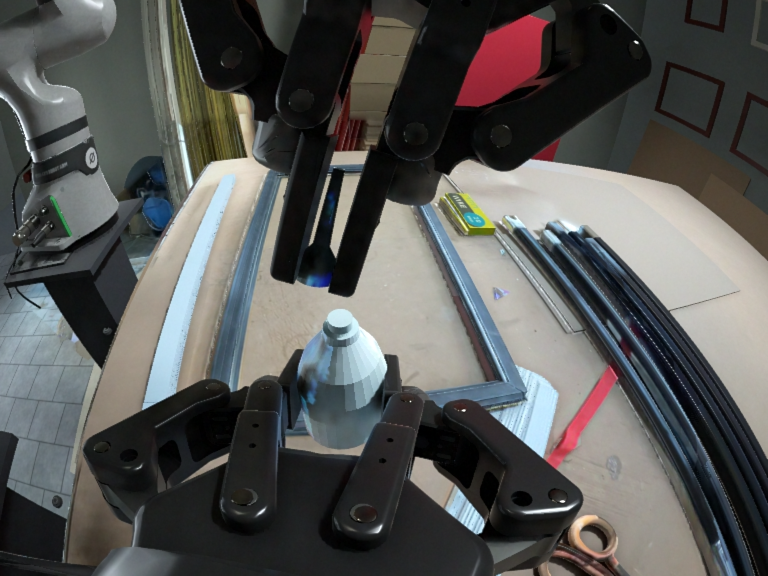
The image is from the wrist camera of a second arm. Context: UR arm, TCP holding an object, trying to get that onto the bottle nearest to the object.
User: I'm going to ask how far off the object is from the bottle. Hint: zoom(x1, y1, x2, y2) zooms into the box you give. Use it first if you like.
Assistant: zoom(160, 90, 440, 370)
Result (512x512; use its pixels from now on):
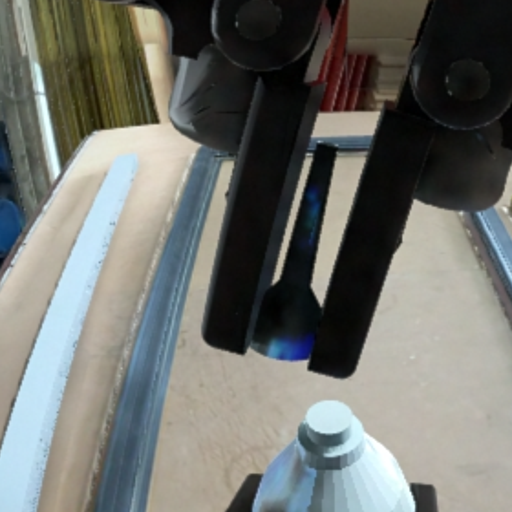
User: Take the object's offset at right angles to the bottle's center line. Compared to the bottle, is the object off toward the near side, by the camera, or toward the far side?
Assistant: Toward the near side, 6.9 mm.
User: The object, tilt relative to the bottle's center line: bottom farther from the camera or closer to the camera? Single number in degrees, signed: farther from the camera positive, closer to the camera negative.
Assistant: -10.9
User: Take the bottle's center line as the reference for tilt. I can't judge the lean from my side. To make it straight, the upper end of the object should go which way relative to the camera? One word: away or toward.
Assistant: toward
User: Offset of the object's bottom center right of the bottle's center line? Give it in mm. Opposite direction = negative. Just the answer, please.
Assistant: -7.1
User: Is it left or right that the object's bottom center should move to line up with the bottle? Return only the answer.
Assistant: right
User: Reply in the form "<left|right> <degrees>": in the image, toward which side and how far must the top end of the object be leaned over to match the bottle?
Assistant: left 13.9
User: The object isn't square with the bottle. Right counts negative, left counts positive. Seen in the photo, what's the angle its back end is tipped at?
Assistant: -13.9°
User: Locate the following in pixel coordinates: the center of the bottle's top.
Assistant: (329, 416)
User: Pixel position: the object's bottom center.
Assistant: (283, 339)
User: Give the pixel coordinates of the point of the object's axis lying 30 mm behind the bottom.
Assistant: (324, 151)
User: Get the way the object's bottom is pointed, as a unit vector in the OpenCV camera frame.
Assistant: [-0.27, 0.85, 0.45]
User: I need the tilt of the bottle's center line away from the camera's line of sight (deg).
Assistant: 44.0°
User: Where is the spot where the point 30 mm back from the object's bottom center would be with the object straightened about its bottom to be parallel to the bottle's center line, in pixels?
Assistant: (270, 159)
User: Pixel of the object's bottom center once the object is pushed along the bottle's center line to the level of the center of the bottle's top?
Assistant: (293, 445)
